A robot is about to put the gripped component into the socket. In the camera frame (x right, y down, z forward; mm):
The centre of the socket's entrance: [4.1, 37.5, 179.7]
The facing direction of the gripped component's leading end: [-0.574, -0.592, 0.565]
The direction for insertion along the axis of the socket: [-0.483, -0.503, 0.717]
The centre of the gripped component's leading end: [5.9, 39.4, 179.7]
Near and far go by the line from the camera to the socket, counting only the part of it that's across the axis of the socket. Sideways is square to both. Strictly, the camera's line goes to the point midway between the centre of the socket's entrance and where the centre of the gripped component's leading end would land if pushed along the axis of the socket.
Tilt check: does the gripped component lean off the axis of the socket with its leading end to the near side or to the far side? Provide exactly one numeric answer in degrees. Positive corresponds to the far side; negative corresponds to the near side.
-11

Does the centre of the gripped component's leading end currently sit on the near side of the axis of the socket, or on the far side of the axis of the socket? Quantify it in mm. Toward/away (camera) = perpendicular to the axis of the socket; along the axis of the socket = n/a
far side, 2 mm

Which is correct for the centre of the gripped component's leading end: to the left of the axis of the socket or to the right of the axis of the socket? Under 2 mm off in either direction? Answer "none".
none

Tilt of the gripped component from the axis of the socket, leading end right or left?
left
